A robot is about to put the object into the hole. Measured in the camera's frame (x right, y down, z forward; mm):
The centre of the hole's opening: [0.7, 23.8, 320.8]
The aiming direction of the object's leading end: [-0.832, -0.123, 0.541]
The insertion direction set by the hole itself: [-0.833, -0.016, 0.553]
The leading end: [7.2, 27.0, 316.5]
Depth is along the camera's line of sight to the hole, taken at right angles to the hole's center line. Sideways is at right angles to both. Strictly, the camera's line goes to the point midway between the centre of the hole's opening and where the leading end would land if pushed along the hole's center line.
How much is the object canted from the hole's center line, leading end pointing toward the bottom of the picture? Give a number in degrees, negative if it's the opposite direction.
-6
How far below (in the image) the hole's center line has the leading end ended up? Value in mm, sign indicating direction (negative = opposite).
3
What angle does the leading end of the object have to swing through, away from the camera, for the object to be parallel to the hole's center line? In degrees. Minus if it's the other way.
1
